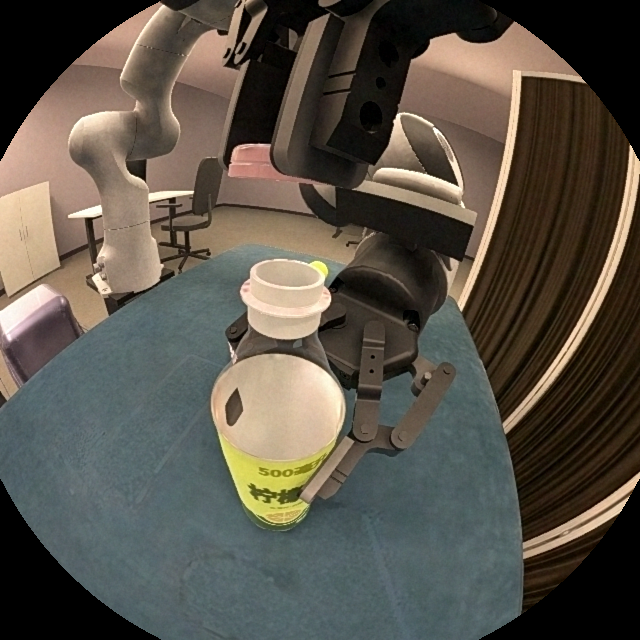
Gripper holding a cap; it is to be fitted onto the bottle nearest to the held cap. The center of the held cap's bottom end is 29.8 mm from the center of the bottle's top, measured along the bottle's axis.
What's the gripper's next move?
Move the cap 0.0049 m to the right and 0.0061 m away from the viewer. Then push it straight on.
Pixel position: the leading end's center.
(281, 179)
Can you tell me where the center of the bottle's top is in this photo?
(287, 271)
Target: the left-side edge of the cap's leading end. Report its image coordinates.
(229, 175)
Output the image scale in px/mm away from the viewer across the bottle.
1.2
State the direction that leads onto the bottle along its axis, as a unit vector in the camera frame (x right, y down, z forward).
[-0.15, 0.83, 0.54]
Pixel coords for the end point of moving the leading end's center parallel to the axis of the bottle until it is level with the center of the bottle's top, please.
(271, 278)
